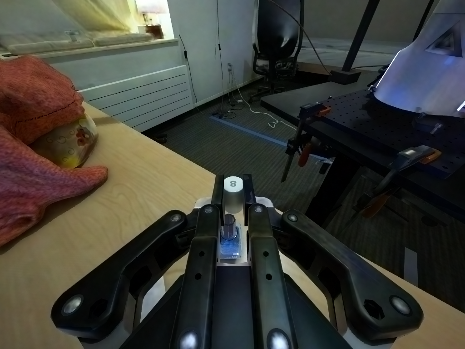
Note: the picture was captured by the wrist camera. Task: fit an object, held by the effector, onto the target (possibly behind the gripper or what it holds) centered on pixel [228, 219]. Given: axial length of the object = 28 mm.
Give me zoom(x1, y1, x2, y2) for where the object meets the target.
zoom(190, 170, 290, 270)
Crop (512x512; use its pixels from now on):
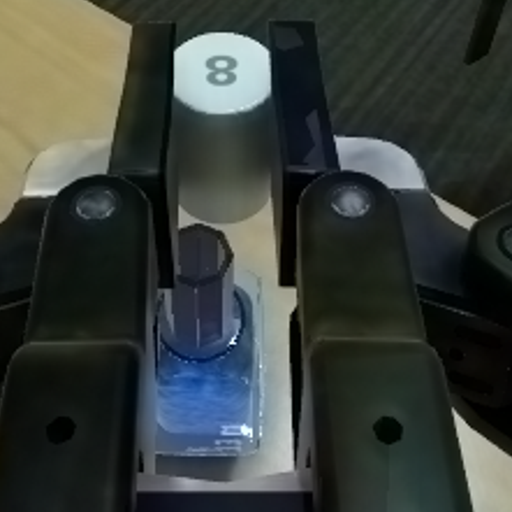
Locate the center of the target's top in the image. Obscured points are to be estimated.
(196, 254)
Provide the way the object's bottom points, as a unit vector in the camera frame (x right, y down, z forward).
[0.01, 0.72, 0.69]
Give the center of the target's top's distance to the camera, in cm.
16.2 cm
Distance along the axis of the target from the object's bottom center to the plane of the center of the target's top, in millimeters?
20 mm
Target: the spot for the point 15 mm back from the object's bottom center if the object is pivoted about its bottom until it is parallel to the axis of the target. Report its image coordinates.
(222, 125)
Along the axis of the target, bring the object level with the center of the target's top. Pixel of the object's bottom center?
(222, 243)
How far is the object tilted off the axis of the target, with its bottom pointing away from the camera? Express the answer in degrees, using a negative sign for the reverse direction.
-0.6
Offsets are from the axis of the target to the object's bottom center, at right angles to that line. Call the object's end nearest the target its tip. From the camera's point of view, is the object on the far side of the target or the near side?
The far side
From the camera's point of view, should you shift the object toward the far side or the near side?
The near side
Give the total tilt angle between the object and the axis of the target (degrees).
0.6
